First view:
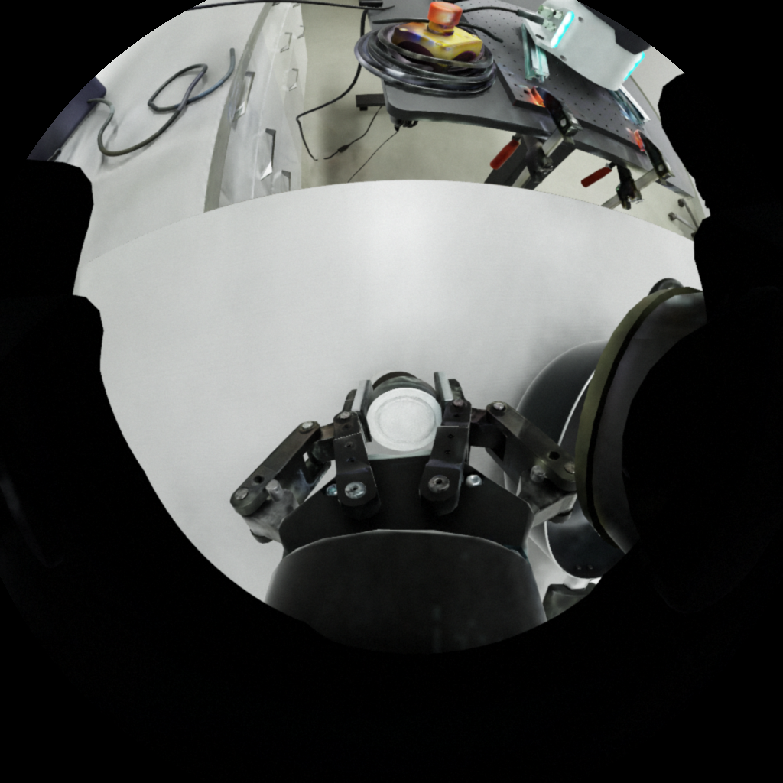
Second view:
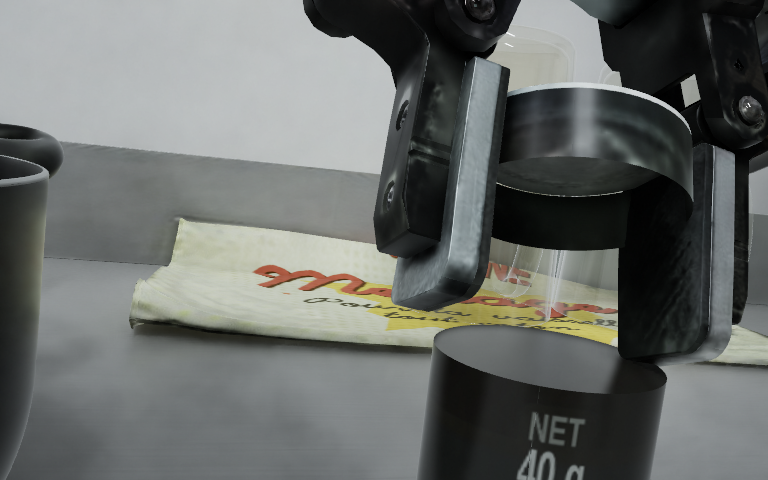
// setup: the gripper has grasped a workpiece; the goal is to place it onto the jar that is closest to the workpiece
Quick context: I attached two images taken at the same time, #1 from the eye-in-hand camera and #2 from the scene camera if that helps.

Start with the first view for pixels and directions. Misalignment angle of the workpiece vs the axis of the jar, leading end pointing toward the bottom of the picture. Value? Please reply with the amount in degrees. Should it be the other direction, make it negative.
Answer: -26
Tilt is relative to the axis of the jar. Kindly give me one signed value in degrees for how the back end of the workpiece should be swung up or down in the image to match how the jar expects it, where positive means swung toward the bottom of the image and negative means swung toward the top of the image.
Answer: -26°
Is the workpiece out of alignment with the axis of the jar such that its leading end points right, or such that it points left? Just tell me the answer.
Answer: right
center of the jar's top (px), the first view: [398, 402]
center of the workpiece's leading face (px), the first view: [404, 408]
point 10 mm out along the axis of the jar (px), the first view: [400, 404]
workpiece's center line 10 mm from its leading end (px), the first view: [404, 419]
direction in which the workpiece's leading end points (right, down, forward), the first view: [0.01, -0.51, 0.86]
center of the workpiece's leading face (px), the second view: [566, 210]
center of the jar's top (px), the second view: [546, 354]
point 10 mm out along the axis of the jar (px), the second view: [554, 298]
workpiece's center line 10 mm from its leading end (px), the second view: [568, 158]
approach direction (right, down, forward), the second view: [-0.11, 0.99, 0.12]
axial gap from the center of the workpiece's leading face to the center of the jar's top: 25.7 mm
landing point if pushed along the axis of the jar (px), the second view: [545, 353]
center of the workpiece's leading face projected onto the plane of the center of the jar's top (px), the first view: [398, 403]
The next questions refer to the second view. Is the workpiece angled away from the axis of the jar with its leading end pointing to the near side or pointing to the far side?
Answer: near side
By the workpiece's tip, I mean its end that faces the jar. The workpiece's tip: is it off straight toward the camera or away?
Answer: Toward, by 26°.
